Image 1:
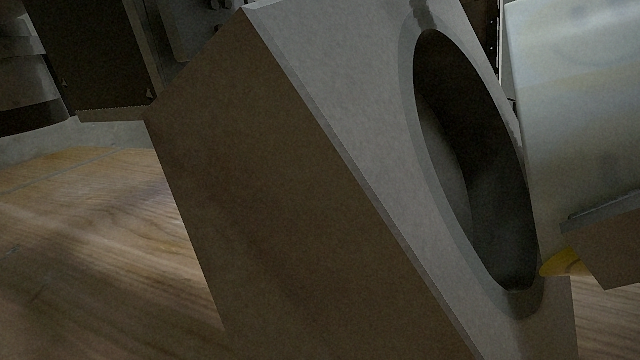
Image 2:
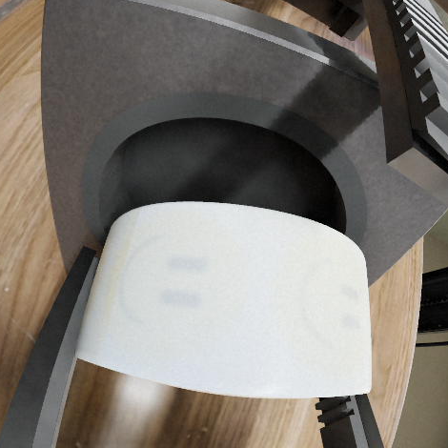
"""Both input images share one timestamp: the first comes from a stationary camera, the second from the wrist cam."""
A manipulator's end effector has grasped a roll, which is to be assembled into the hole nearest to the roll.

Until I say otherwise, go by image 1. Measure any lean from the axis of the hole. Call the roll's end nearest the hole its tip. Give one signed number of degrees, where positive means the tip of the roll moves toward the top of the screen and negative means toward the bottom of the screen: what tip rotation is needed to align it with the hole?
-11.1
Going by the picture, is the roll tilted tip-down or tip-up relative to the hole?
tip-up
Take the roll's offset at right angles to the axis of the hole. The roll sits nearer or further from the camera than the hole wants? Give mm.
Further, 8.0 mm.
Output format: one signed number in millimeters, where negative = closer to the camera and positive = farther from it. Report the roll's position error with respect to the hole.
8.0
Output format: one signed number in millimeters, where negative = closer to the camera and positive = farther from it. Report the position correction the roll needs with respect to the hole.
-8.0
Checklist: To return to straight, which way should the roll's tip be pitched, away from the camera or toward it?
The tip should be pitched 9.4° away from the camera.
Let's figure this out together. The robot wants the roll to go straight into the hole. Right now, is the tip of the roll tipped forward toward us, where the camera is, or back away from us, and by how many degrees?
Forward toward us, 9.4 degrees.
